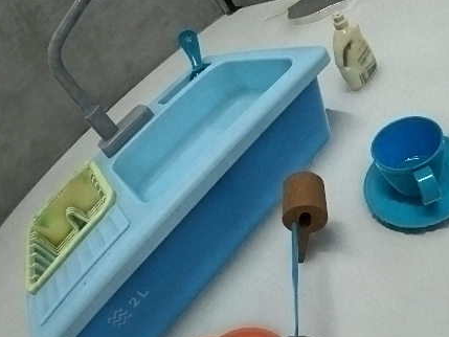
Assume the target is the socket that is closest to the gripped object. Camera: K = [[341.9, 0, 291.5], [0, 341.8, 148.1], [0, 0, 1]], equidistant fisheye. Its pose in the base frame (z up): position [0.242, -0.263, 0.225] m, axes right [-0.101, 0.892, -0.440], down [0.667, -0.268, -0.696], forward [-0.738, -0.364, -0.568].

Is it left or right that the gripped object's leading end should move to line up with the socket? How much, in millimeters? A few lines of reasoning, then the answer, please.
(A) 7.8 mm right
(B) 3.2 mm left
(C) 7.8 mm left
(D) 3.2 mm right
Leading end at [294, 223], socket at [305, 220]
Gap along the axis ≈ 1.6 mm
Pushed straight in, it lands at [294, 221]
Its miss has a component of 11.1 px left
Scale that way ≈ 1.42 px/mm
Offset = 11.1 / 1.42 = 7.8 mm
Answer: A

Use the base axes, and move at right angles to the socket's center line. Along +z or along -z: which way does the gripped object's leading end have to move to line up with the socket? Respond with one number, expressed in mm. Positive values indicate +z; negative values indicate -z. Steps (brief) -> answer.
Move right ≈ 7.8 mm, along [-0.12, 0.91, -0.40]
Move to the far side ≈ -1.4 mm, along [0.05, -0.40, -0.91]
z: 7.8 × -0.4 + -1.4 × -0.91 = -1.8 mm
Answer: -1.8

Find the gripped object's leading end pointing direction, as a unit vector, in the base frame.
[-0.99, -0.12, 0.00]

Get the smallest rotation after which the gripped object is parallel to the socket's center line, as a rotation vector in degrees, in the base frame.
[0, 0, 0]

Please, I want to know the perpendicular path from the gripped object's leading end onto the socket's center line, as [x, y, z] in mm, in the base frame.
[-1.0, 7.6, -1.9]

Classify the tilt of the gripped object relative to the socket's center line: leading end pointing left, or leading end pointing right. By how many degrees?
0 deg

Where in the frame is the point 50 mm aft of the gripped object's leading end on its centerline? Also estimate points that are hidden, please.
[295, 286]

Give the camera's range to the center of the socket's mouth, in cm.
24.2 cm

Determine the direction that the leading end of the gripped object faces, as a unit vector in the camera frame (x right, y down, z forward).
[-0.01, -0.63, 0.78]

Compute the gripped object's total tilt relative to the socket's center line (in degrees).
0 deg
